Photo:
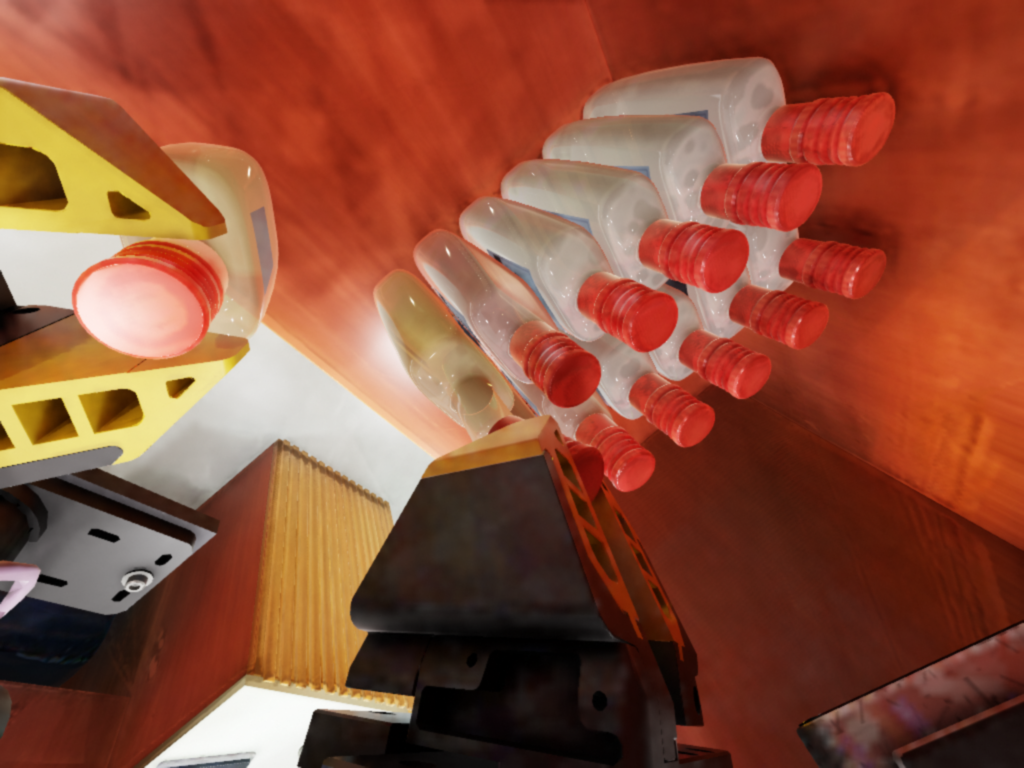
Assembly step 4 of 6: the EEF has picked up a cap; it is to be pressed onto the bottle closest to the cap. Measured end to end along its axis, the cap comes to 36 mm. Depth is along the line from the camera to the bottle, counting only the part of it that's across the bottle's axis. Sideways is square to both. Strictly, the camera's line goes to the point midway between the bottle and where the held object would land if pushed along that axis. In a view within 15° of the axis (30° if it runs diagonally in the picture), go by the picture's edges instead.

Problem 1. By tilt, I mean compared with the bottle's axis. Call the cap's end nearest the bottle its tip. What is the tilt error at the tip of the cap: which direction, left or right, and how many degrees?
Left, 21°
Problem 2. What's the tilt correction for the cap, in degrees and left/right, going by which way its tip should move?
21° right
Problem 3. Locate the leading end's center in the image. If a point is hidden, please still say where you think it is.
(505, 442)
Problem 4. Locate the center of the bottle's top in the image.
(498, 436)
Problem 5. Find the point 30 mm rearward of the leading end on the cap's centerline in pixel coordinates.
(567, 474)
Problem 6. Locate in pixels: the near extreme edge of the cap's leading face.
(493, 423)
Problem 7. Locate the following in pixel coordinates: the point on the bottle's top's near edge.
(487, 420)
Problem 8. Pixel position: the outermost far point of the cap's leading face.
(516, 458)
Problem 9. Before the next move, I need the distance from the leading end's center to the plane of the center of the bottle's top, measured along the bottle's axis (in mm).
4 mm
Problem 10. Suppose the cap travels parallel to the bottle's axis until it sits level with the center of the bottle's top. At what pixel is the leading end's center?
(501, 435)
